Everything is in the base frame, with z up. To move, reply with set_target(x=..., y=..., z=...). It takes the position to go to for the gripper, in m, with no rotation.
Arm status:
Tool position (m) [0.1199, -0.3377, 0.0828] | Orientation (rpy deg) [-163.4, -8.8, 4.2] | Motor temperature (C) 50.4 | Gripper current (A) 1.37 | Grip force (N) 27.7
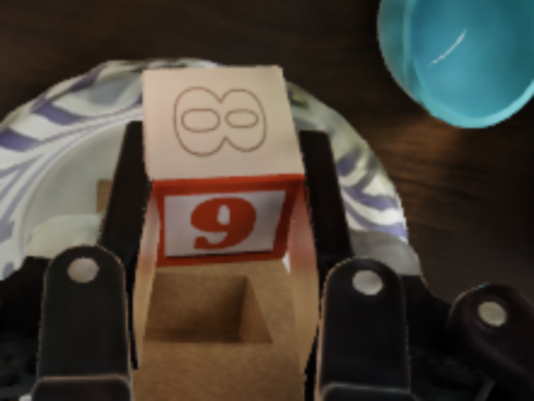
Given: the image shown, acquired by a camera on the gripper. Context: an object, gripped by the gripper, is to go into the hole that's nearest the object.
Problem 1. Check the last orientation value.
[-163.4, -8.8, 4.2]
